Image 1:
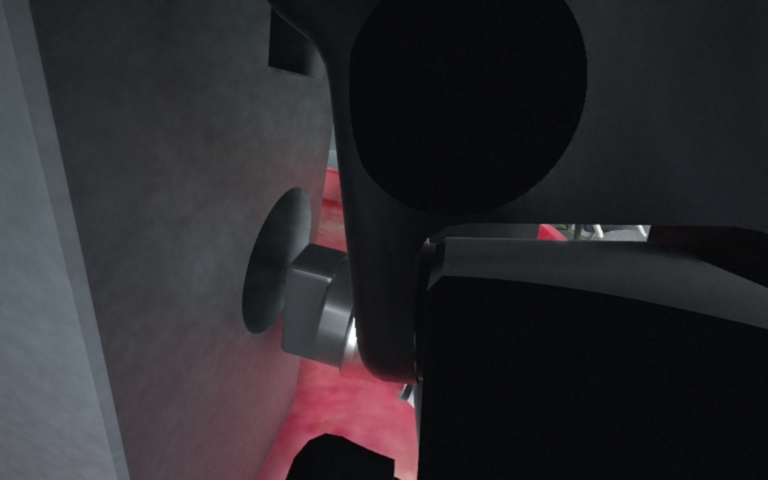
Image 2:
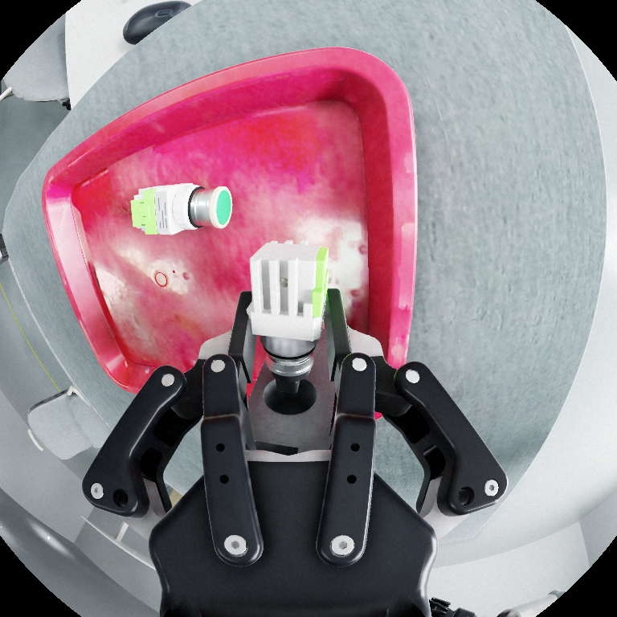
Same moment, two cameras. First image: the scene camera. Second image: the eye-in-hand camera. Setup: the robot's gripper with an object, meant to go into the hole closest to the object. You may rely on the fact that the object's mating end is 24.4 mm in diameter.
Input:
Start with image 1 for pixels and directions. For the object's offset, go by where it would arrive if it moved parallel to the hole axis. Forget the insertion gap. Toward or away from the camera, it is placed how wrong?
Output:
Too far away from the camera

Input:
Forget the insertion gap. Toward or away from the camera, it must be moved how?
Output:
Toward the camera

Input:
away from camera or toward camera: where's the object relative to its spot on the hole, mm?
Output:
away from camera, 6.4 mm

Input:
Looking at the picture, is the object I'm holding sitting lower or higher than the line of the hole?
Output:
lower

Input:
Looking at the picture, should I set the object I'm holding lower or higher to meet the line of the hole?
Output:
higher
